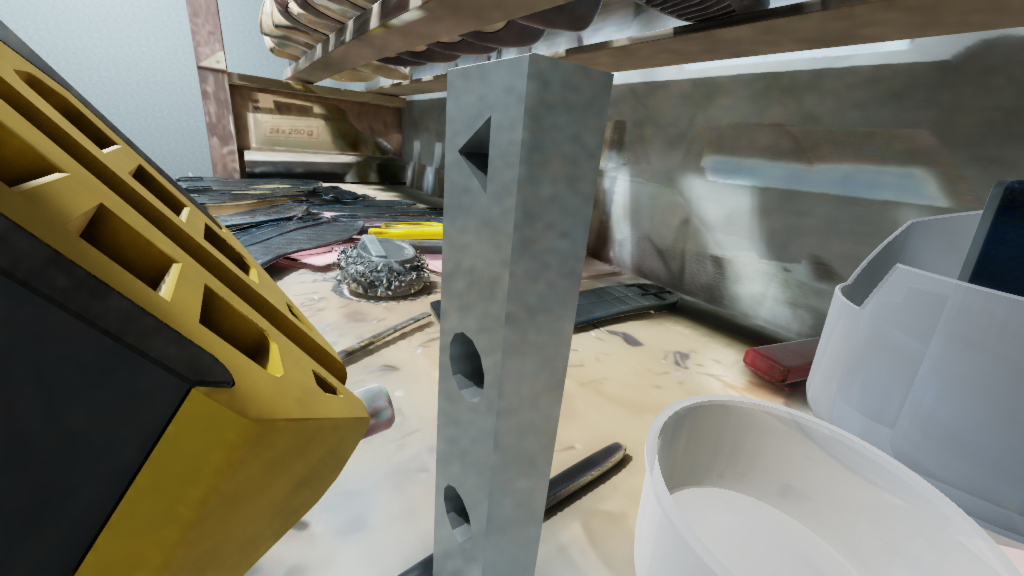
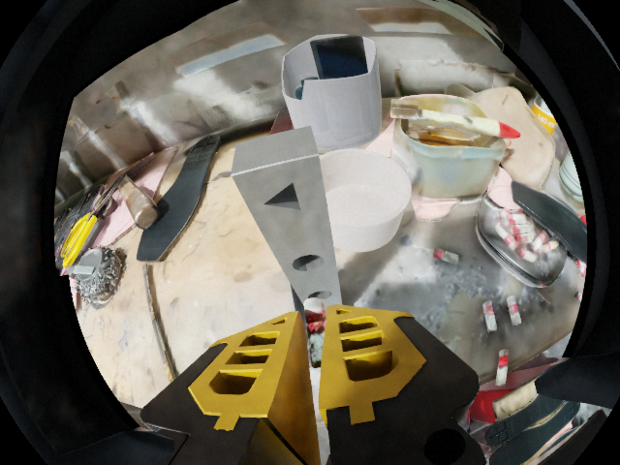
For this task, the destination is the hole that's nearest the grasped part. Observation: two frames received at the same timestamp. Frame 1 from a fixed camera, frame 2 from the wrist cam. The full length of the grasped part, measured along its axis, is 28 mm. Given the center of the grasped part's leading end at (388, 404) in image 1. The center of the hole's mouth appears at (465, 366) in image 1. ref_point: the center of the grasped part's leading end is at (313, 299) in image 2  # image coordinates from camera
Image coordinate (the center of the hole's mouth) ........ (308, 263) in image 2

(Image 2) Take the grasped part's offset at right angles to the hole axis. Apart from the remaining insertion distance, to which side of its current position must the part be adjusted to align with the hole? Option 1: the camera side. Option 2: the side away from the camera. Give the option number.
1
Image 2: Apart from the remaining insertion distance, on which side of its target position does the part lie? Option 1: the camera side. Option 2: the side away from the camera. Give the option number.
2
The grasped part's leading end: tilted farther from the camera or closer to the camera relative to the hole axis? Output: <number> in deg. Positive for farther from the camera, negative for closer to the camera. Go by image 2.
-5.2
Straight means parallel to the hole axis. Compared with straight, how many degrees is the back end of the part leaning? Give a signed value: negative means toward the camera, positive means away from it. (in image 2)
+5.2°
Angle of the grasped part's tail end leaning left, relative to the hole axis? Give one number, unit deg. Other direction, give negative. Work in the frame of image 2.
0.5
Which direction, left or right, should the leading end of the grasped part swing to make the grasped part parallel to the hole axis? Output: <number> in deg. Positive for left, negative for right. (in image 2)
0.5
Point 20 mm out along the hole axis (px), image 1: (363, 395)
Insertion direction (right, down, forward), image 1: [0.81, -0.13, 0.57]
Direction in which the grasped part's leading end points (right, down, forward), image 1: [0.83, -0.21, 0.52]
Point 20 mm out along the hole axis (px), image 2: (314, 306)
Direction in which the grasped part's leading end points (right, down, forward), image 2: [-0.12, -0.85, 0.52]
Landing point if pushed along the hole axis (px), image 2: (308, 267)
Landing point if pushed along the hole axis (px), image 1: (463, 381)
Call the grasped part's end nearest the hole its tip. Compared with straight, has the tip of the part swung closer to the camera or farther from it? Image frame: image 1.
closer
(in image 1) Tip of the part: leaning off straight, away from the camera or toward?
Toward
